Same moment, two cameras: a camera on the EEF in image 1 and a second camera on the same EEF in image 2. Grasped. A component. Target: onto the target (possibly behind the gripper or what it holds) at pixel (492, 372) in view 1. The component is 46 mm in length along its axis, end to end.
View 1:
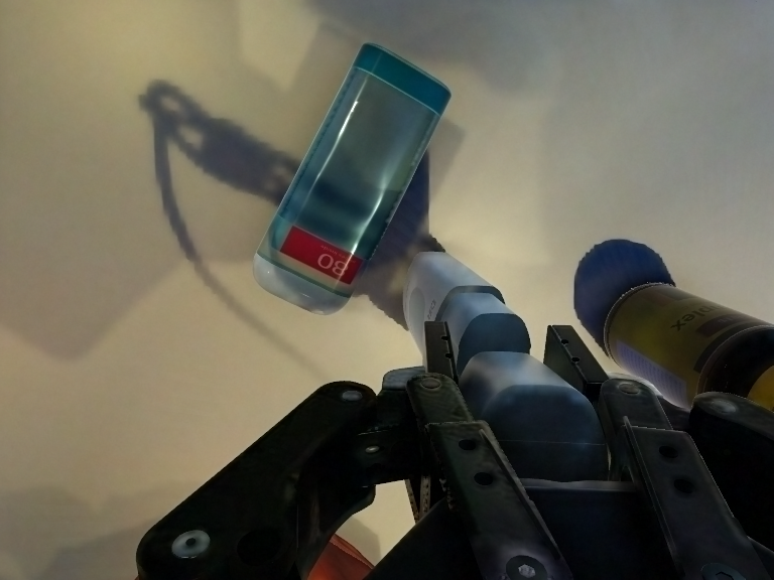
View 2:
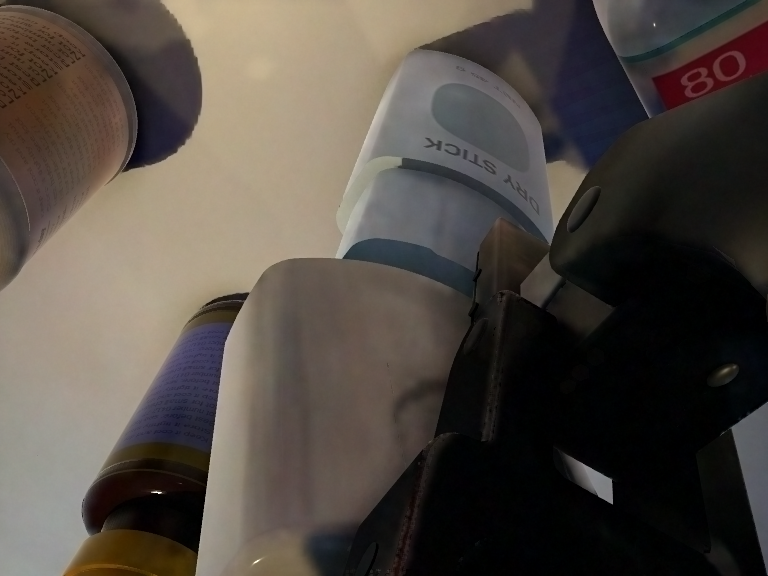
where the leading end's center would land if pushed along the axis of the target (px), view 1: [480, 397]
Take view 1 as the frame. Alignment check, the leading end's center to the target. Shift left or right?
right
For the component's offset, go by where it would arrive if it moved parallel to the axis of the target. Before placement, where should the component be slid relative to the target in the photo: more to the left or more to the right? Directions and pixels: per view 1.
It should be slid more to the right.
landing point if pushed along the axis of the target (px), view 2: [402, 285]
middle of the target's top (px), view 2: [437, 323]
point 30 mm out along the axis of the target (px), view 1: [526, 415]
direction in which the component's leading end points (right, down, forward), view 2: [-0.11, -0.52, 0.85]
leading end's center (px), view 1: [500, 428]
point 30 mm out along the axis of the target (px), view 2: [421, 452]
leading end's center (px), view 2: [386, 363]
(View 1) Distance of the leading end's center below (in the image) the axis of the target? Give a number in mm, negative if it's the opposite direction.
9
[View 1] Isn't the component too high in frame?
No
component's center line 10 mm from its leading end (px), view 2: [395, 409]
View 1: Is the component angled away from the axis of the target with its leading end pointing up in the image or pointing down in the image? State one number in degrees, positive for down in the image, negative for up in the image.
11
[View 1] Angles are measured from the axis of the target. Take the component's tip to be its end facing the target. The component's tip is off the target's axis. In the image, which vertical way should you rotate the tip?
Up
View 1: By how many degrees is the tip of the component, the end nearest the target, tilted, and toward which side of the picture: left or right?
8° to the right
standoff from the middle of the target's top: 20 mm
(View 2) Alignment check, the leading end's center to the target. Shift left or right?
right
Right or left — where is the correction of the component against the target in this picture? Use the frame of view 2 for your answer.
Right
